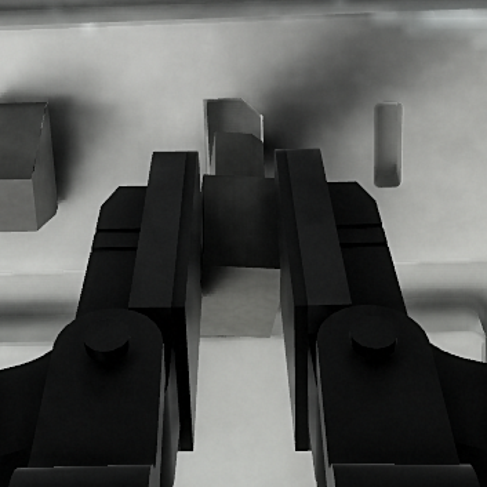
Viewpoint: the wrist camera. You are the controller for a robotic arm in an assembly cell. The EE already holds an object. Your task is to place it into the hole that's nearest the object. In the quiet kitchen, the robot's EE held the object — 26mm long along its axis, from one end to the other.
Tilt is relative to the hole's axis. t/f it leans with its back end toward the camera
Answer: false
